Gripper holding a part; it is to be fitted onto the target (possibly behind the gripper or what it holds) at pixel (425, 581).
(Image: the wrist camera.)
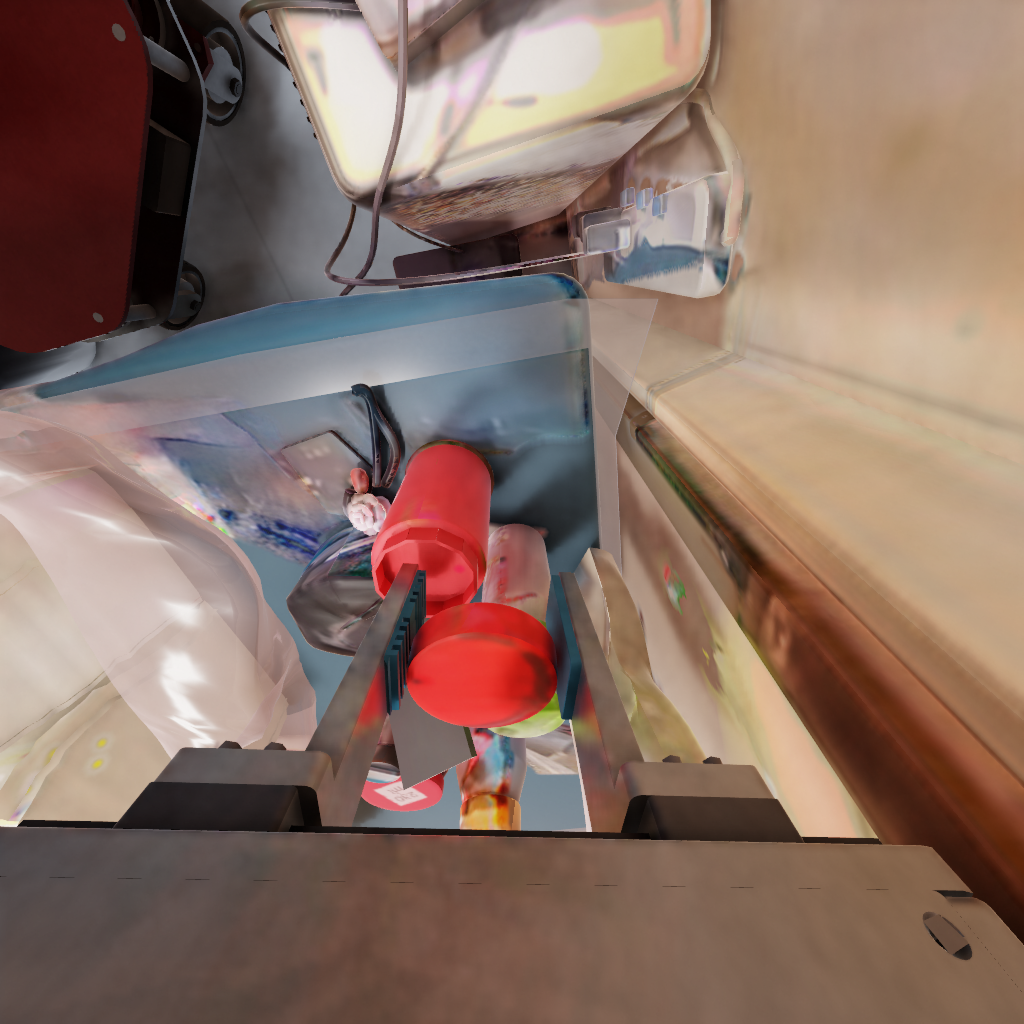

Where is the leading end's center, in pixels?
(484, 653)
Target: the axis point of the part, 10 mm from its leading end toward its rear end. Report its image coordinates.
(482, 680)
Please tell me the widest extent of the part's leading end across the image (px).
143 px
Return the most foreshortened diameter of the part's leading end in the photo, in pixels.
97 px
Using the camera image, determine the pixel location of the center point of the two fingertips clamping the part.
(487, 594)
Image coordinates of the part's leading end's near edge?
(495, 601)
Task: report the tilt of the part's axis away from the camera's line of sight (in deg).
51 degrees
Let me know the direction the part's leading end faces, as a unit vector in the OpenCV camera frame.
[-0.01, -0.51, 0.86]
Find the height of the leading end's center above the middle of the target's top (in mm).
31.0 mm
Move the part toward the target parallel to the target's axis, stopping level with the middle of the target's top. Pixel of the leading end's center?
(487, 588)
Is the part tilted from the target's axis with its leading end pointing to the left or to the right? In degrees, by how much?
right, 1 degree
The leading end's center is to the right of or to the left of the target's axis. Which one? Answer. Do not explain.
right
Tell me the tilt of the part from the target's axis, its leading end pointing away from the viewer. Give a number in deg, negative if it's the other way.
1
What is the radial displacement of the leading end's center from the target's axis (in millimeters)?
24.3 mm
